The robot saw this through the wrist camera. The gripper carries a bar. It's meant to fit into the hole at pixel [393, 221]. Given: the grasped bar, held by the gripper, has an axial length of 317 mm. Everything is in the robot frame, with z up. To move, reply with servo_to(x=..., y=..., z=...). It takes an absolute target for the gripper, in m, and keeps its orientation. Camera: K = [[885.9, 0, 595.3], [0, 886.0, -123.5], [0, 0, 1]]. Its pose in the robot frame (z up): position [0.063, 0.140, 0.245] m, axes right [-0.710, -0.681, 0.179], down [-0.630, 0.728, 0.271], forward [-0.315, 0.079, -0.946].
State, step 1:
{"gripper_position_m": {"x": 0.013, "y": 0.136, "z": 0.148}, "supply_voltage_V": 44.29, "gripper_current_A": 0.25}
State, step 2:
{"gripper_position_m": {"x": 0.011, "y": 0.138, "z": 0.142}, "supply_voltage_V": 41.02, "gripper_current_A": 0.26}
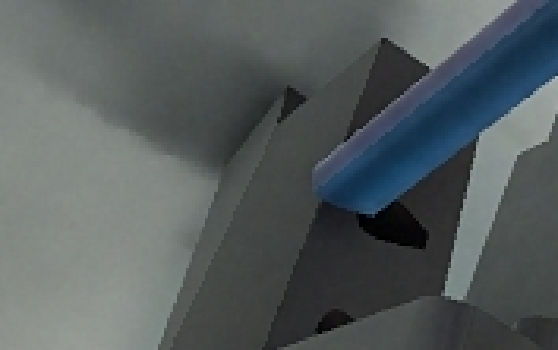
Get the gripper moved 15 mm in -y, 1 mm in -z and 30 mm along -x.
servo_to(x=-0.019, y=0.123, z=0.141)

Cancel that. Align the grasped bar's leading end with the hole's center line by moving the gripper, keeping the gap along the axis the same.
servo_to(x=-0.001, y=0.137, z=0.140)
